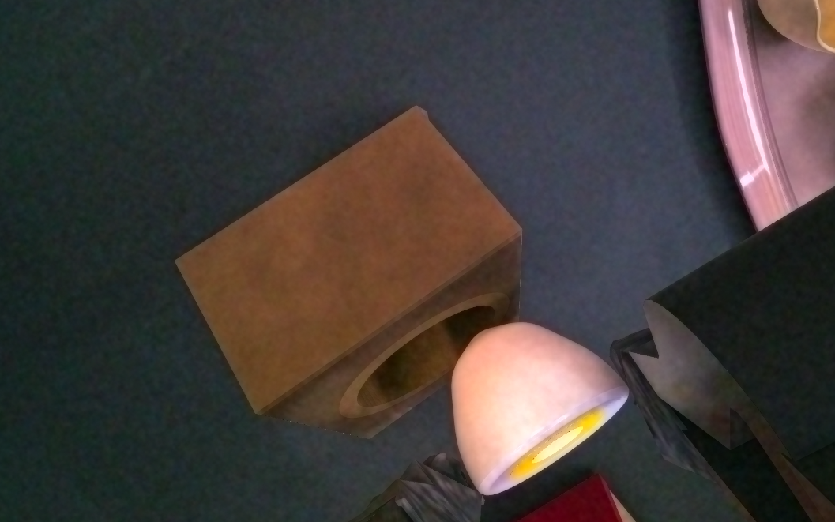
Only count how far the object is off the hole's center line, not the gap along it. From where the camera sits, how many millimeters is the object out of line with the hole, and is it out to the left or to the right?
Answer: 14 mm, to the right
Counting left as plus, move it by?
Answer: 14 mm
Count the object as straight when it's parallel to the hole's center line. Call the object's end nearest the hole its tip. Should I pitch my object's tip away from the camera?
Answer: No.
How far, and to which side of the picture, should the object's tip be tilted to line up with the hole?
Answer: 2° to the left
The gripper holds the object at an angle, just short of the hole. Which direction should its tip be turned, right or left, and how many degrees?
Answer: Left, 2 degrees
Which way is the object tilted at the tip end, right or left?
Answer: Right
